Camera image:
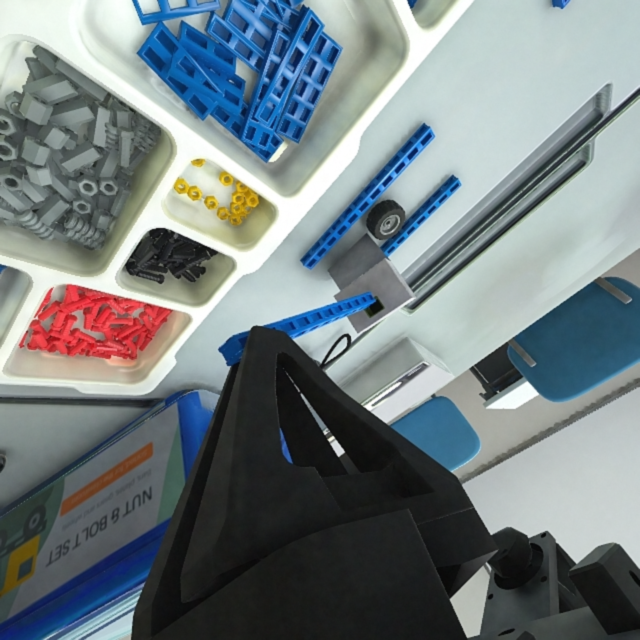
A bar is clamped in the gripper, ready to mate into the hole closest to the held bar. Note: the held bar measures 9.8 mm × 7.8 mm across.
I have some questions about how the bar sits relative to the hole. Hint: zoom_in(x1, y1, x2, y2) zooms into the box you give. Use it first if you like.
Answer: zoom_in(310, 260, 410, 360)
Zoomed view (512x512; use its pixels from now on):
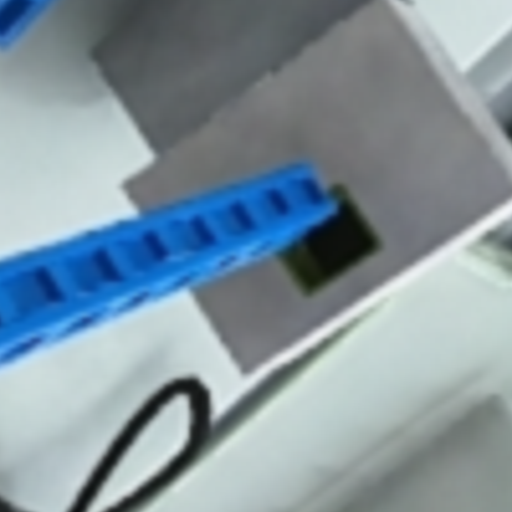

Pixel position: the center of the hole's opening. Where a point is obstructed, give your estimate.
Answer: [323, 240]

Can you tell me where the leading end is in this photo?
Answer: [295, 204]

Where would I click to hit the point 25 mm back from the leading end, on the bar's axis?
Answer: [219, 232]

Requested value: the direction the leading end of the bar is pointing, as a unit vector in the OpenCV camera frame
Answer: [0.50, -0.19, 0.84]

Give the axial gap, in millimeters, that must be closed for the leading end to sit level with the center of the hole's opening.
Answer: Unclear when looking along the axis: roughly 0 to 16 mm. A look from the side would settle it.

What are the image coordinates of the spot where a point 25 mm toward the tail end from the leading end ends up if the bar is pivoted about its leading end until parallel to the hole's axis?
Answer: [242, 206]

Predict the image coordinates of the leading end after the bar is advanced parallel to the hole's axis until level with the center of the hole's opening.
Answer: [316, 203]

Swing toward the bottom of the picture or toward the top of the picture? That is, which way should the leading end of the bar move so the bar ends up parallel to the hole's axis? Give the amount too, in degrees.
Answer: 7 deg down

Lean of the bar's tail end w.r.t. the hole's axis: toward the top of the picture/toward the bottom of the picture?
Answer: Down

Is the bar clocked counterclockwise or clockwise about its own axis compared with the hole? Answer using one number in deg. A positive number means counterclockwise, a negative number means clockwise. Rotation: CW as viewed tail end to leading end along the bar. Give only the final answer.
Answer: -1

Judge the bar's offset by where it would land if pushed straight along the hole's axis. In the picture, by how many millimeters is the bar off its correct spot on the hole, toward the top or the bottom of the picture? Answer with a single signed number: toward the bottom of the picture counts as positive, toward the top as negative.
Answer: -5.3 mm

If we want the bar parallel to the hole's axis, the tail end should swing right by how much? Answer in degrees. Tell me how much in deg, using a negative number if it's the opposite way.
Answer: 7

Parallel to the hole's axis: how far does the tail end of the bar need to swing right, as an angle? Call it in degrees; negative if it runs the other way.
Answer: 7
